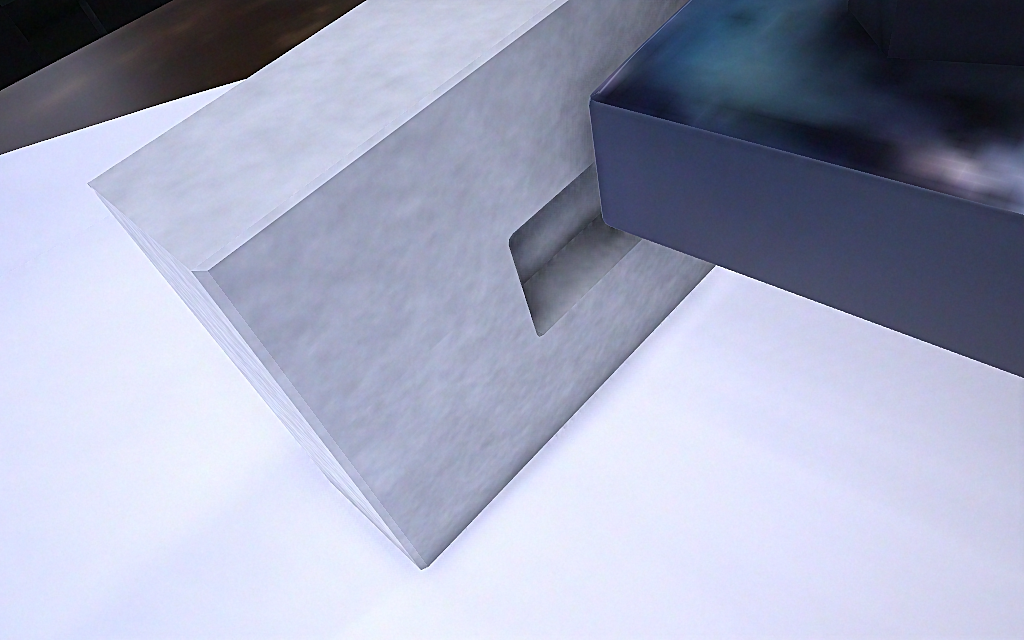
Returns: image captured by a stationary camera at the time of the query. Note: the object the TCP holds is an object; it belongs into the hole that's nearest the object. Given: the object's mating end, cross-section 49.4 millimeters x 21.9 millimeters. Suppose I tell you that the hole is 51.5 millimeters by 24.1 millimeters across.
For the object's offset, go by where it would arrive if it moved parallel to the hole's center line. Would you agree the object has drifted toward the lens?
Yes

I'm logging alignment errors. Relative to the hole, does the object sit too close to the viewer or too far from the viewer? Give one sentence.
It sits too close to the viewer.

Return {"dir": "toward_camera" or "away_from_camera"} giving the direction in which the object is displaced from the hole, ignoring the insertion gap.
{"dir": "toward_camera"}

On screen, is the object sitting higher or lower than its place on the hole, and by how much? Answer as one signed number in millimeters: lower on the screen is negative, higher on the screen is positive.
+20.8 mm

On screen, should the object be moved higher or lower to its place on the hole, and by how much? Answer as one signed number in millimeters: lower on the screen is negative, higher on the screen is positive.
-20.8 mm

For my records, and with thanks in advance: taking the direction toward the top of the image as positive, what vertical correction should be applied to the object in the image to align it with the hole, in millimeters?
-20.8 mm

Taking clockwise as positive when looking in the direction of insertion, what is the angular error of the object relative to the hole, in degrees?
3°

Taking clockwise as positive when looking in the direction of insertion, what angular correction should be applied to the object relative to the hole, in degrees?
-3°

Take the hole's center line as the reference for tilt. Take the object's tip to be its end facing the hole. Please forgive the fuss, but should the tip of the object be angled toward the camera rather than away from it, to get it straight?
No

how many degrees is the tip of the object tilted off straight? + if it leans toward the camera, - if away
+6°

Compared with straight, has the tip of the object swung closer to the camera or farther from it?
closer

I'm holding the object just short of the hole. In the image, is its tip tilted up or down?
Down

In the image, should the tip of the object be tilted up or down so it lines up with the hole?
up

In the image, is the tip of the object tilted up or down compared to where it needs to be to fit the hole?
down
